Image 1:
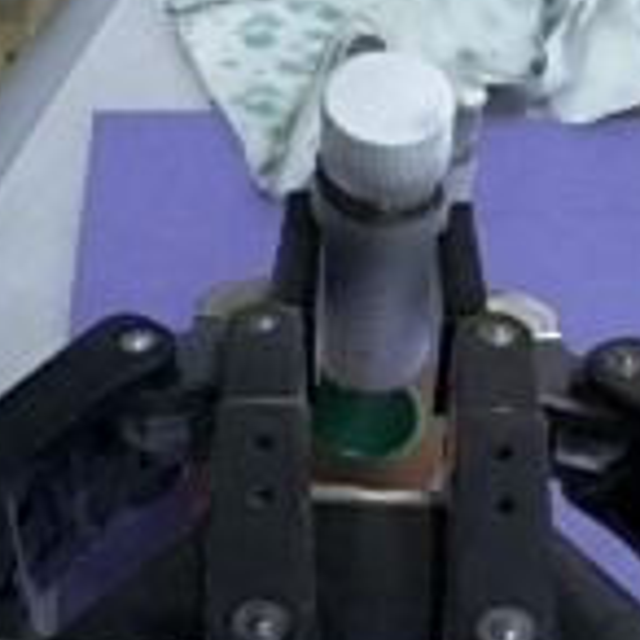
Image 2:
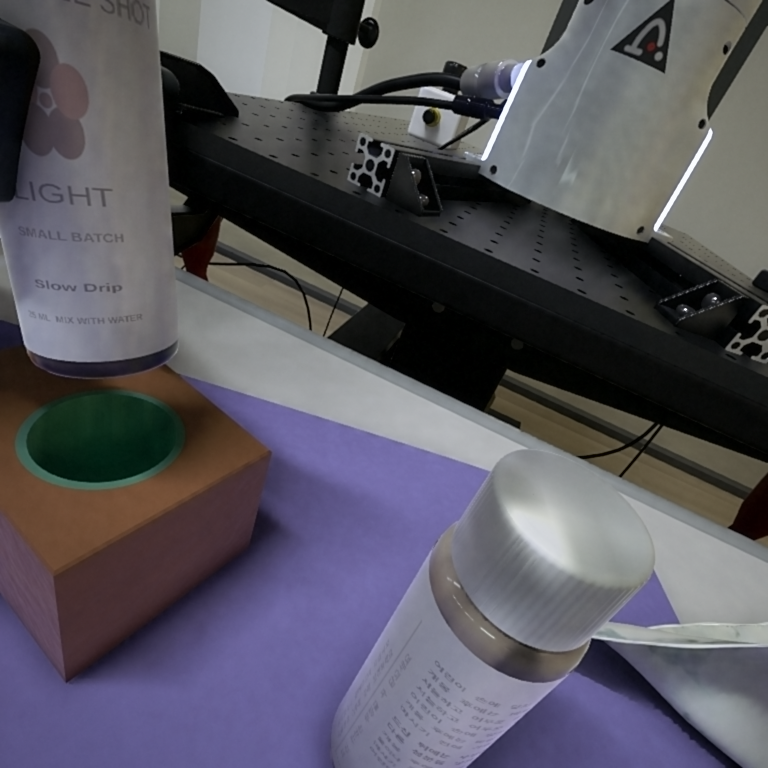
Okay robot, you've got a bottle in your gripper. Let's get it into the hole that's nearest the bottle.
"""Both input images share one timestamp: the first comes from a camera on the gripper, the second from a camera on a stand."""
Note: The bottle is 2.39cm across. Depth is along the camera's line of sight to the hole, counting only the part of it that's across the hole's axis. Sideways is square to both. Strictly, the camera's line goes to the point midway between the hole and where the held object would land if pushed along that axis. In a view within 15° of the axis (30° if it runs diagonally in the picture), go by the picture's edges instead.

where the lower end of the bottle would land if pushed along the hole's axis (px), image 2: (110, 434)
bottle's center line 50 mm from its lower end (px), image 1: (381, 205)

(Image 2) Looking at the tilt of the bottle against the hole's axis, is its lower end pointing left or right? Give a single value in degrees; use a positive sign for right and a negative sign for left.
6.1
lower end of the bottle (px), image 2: (109, 354)
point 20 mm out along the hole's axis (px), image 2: (106, 353)
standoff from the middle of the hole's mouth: 20.0 mm
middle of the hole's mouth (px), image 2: (107, 433)
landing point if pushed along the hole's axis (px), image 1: (360, 409)
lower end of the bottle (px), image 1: (371, 350)

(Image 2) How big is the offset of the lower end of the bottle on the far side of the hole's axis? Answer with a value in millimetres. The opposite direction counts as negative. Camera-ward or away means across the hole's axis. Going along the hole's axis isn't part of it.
-0.3
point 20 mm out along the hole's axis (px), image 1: (371, 352)

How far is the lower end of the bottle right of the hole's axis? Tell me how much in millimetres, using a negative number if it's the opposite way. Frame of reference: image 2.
0.6
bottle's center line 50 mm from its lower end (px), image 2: (62, 18)
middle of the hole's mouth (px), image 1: (361, 411)

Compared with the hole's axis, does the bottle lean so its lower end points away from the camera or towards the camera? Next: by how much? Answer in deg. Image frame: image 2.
towards, 11.7 degrees

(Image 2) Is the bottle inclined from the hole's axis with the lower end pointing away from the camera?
no

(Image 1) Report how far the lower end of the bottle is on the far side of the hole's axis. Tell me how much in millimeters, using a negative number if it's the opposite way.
0.6

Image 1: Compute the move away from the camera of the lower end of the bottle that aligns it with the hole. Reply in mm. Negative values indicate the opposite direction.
-0.6
